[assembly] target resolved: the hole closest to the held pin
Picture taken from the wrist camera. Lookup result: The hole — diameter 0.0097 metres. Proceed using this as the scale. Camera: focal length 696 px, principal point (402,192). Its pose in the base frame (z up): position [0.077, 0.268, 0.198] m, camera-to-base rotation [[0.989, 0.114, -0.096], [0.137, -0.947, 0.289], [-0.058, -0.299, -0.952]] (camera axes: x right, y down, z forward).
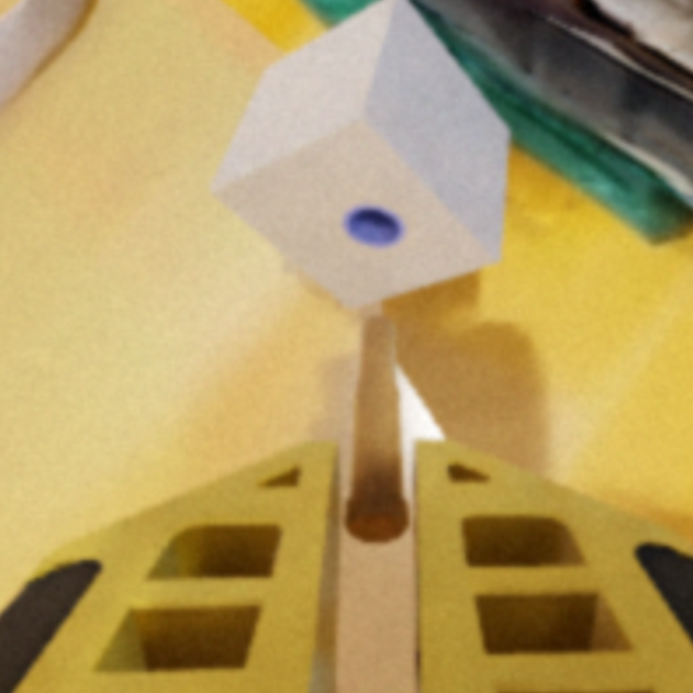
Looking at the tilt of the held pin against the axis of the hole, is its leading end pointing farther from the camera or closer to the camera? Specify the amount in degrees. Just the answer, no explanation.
farther, 12°

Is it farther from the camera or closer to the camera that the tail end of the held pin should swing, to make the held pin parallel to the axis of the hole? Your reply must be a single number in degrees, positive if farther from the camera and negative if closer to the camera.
12

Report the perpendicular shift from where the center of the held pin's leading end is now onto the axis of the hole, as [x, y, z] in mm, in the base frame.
[-4.3, 0.1, 0.3]

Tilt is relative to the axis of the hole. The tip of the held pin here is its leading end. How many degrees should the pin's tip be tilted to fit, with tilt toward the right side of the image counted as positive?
8°

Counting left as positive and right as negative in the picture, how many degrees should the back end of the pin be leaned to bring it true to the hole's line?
8°

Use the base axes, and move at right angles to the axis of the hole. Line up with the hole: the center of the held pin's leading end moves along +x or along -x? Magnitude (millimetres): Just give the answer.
-x, 4 mm

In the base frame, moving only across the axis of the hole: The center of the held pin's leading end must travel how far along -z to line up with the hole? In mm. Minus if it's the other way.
0
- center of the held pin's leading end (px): (377,324)
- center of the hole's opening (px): (373,226)
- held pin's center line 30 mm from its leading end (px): (376,492)
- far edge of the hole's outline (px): (370,242)
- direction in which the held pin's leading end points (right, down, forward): [-0.03, -0.59, 0.80]
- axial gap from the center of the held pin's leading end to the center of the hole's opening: 21 mm
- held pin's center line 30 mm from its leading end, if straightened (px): (340,507)
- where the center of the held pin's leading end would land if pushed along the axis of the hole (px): (396,230)
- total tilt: 14°
